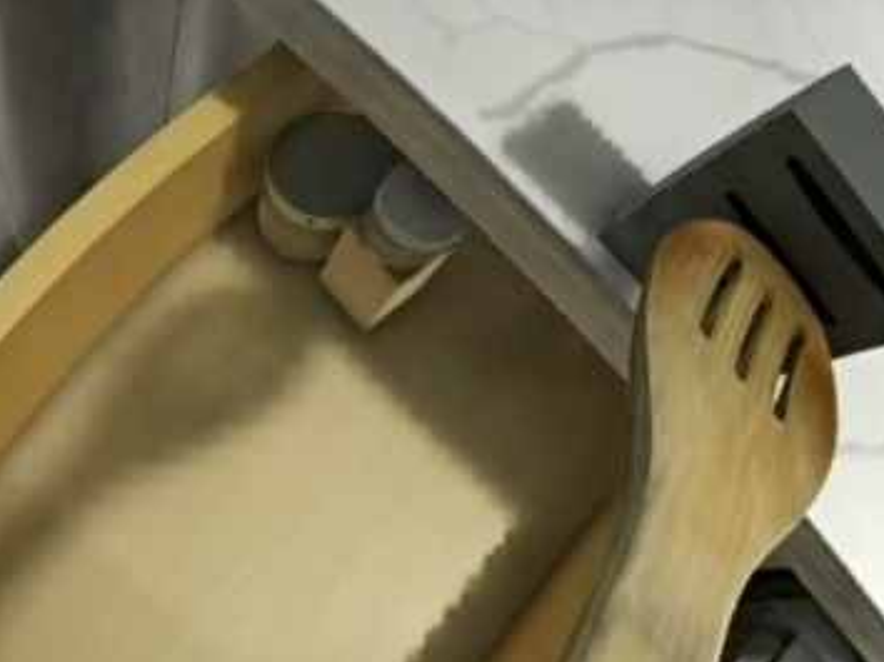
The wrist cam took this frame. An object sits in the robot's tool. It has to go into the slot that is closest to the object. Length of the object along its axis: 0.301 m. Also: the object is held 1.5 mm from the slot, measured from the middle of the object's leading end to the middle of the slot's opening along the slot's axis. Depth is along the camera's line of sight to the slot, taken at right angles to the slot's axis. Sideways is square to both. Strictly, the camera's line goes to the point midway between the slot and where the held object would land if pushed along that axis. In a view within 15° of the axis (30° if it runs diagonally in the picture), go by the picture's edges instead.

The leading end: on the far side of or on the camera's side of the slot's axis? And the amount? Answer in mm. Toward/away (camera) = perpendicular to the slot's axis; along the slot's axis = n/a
Far side, 0.6 mm

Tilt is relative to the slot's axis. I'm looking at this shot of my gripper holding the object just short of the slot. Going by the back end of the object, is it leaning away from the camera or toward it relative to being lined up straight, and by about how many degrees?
Toward the camera, 23°

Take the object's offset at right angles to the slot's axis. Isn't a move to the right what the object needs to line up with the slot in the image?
No

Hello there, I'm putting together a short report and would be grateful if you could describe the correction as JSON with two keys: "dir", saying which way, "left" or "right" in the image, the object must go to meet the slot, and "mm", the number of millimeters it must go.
{"dir": "left", "mm": 1.4}

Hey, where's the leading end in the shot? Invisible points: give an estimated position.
(780, 268)

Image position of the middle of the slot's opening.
(780, 260)

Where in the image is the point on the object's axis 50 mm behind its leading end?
(747, 358)

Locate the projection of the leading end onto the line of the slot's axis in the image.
(777, 263)

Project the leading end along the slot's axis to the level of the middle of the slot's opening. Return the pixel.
(783, 265)
